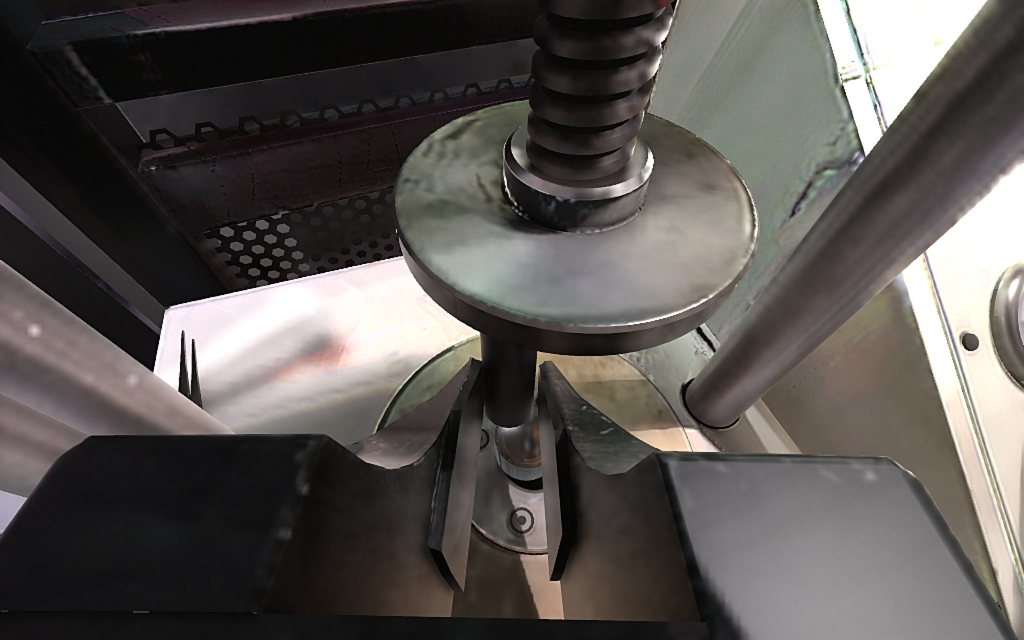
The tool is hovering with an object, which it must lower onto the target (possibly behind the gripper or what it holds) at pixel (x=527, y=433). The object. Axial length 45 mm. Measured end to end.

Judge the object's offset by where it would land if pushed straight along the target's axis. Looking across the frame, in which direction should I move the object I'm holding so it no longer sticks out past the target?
To the right.
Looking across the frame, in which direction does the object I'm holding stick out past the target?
To the left.
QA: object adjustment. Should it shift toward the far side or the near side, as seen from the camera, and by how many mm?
Near side, 7.4 mm
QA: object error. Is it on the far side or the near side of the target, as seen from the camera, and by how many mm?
Far side, 7.4 mm
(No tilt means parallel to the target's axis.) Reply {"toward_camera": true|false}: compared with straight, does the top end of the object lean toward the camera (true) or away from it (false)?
{"toward_camera": false}
